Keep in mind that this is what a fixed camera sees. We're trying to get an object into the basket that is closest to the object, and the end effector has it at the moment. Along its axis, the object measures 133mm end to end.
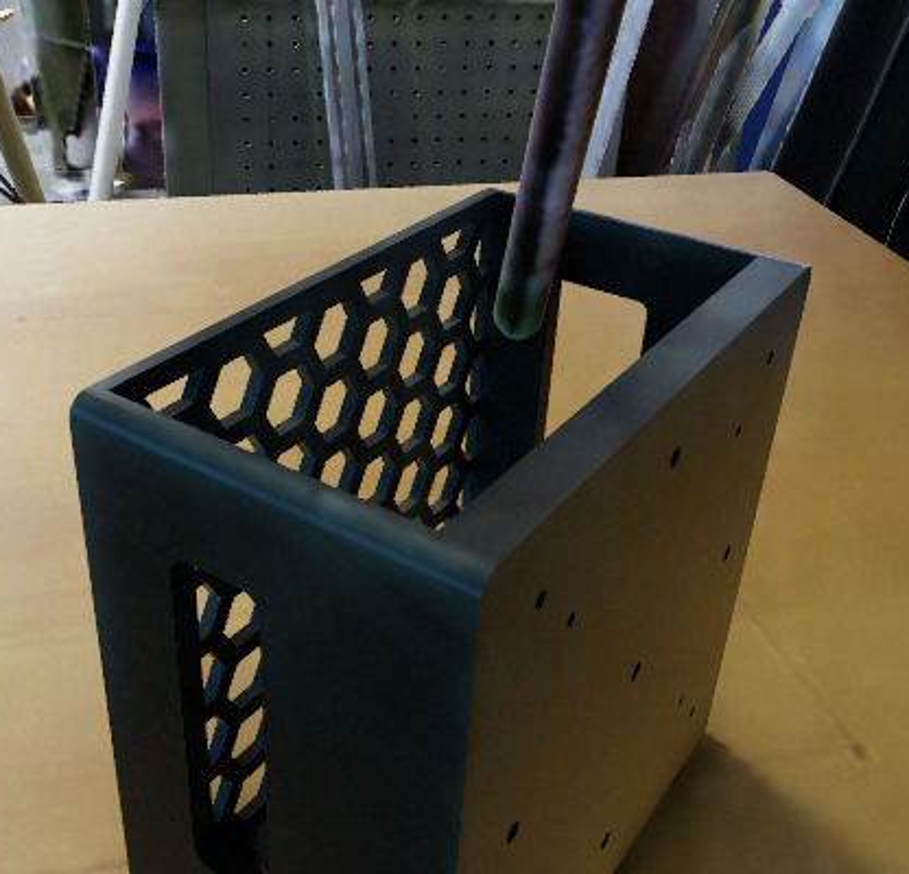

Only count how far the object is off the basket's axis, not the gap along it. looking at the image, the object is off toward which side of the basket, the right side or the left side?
the right side
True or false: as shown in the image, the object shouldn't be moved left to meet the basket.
False
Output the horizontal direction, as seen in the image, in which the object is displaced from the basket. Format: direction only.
right
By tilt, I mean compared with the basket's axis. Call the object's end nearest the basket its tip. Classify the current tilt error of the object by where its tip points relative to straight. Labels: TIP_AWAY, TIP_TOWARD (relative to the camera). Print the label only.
TIP_AWAY
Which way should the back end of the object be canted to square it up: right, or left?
It should be canted left.
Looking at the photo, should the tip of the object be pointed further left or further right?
It should be pointed further right.
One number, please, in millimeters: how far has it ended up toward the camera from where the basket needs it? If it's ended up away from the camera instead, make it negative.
+7.1 mm
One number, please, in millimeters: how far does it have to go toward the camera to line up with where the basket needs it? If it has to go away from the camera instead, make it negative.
-7.1 mm
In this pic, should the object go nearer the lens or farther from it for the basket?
Farther
